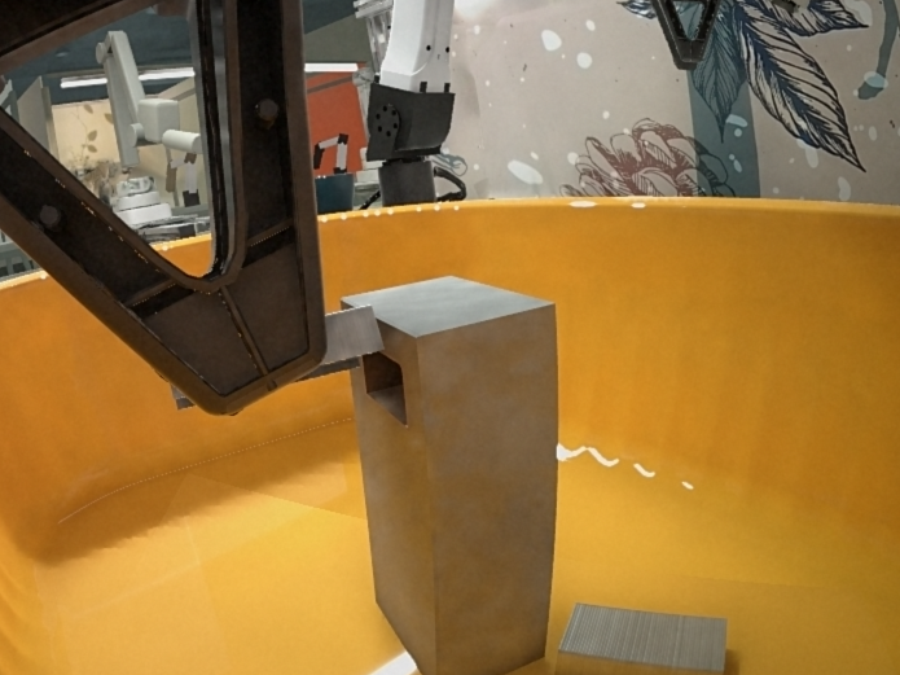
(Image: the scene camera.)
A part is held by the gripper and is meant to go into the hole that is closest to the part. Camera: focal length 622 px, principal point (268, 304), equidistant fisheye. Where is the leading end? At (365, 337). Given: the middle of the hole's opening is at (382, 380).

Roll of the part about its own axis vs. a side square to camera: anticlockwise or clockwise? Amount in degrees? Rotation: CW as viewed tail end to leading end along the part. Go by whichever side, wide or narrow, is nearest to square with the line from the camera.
Anticlockwise, 9 degrees

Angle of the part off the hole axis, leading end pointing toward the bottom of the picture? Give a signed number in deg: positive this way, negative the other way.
-1

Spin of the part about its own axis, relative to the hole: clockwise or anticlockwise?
Anticlockwise

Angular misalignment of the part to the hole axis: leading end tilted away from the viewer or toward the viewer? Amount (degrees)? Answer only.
Toward, 1 degree

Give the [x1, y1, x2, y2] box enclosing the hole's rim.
[360, 339, 407, 427]

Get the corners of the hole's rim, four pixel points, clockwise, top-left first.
(360, 339), (401, 365), (407, 427), (366, 393)

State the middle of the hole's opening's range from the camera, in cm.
8.5 cm

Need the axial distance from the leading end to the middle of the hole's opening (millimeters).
1.2 mm

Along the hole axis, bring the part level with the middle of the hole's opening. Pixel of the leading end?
(373, 335)
